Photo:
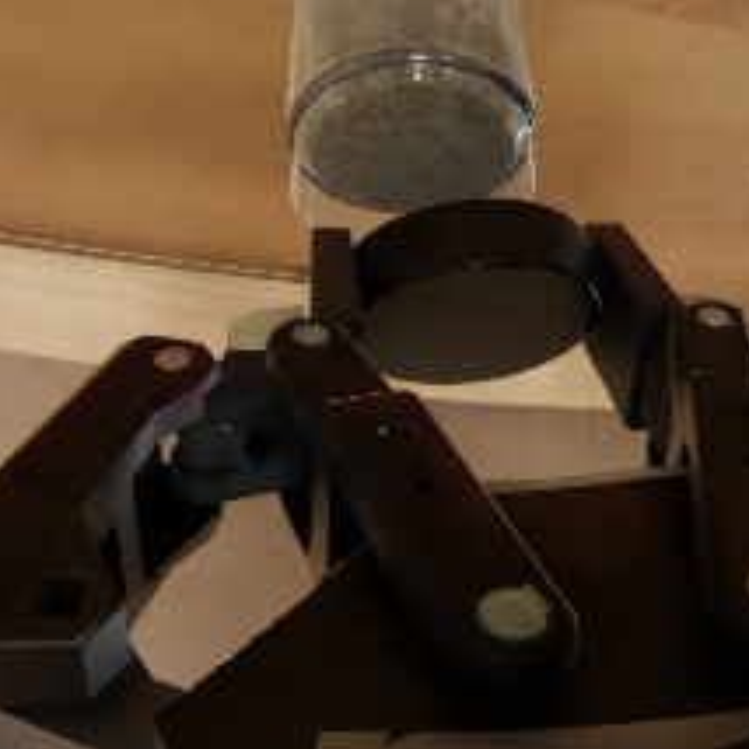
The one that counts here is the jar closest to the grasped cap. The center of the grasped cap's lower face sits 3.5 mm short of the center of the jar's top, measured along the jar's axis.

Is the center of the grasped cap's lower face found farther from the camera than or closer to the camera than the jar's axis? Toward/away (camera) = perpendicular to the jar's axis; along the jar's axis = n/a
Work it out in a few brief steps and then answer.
Leading end at [465, 270], jar at [413, 196]
Gap along the axis ≈ 3.5 mm
Pushed straight on, it lands at [464, 253]
Its miss has a component of 59.6 px farther from the camera
Scale that way ≈ 3.19 px/mm
Offset = 59.6 / 3.19 = 18.7 mm
So: farther
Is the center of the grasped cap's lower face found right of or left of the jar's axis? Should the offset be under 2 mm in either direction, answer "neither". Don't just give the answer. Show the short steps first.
Leading end at [465, 270], jar at [413, 196]
Gap along the axis ≈ 3.5 mm
Pushed straight on, it lands at [464, 253]
Its miss has a component of 48.6 px right
Scale that way ≈ 5.84 px/mm
Offset = 48.6 / 5.84 = 8.3 mm
So: right
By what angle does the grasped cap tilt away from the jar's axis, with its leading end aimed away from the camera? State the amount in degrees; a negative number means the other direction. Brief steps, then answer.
If it were straight, the grasped cap would be seen about 60° from end-on
It's seen about 60° from end-on
Its rear end leans 60 - 60 = 0°
So: 0
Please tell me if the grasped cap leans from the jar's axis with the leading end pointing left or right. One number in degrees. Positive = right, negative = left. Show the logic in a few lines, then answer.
Leading end at [465, 270]
10 mm back along its center line: [472, 320]
If it were straight, that would be at [468, 320]
The difference has a component of 4.1 px right
At about 5.83 px/mm, that's 4.1 / 5.83 = 0.7 mm
Its rear end leans asin(0.7 / 10) = 4° that way, so its leading end points left
So: -4
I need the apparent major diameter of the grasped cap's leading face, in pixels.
251 px
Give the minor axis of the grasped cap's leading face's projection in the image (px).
129 px
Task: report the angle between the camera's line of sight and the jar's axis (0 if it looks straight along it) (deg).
55°
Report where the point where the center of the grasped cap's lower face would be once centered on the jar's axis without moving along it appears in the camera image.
[414, 214]
